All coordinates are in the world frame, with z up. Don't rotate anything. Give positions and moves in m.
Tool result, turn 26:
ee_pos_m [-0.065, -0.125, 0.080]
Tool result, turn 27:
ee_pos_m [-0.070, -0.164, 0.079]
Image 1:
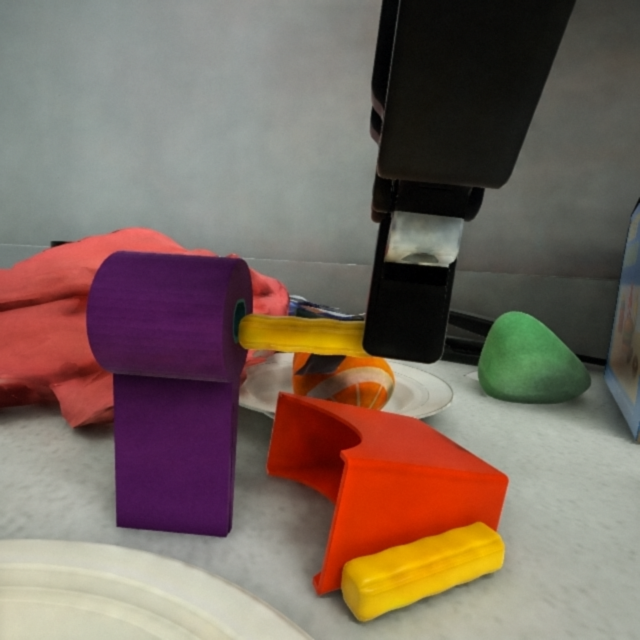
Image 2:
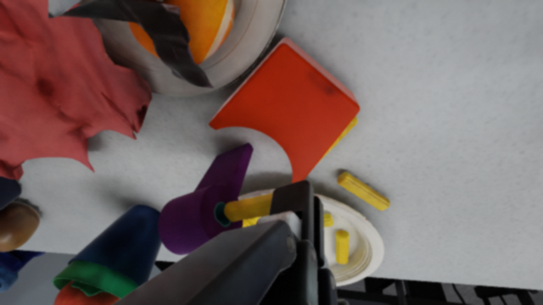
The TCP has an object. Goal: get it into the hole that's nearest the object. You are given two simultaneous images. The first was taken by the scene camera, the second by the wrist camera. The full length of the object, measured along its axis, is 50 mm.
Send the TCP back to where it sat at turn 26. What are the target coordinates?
[-0.065, -0.125, 0.080]
